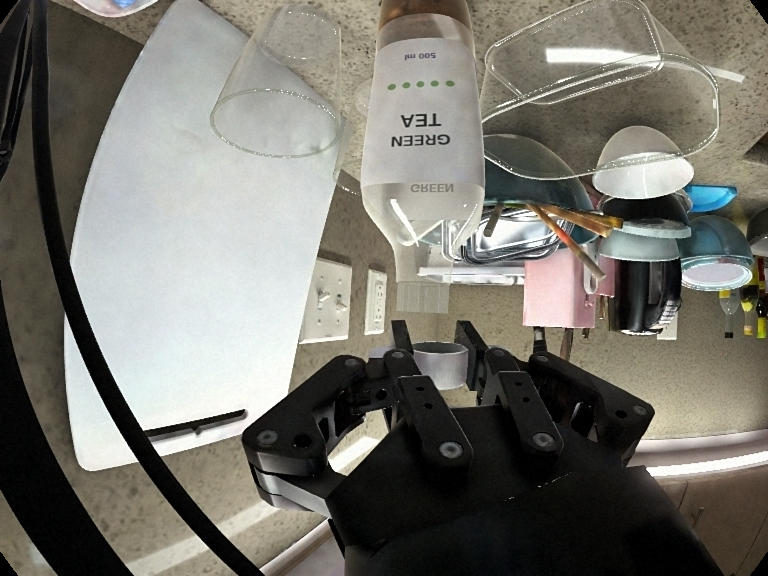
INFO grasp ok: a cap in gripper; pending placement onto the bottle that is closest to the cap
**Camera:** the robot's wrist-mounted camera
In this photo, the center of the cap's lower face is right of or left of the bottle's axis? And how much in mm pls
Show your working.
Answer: Leading end at (437, 347), bottle at (421, 312)
Gap along the axis ≈ 16.4 mm
Pushed straight on, it lands at (439, 313)
Its miss has a component of 17.7 px right
Scale that way ≈ 2.08 px/mm
Offset = 17.7 / 2.08 = 8.5 mm
So: Right, 8.5 mm
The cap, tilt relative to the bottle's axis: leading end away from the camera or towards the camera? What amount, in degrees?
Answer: Towards, 5 degrees
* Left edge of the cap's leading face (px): (405, 346)
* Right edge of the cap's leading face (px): (468, 348)
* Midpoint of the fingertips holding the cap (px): (429, 336)
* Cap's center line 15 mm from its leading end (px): (435, 377)
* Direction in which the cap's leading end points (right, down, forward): [0.03, -1.00, -0.02]
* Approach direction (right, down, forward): [0.06, -1.00, 0.06]
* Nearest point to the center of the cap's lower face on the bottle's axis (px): (419, 346)
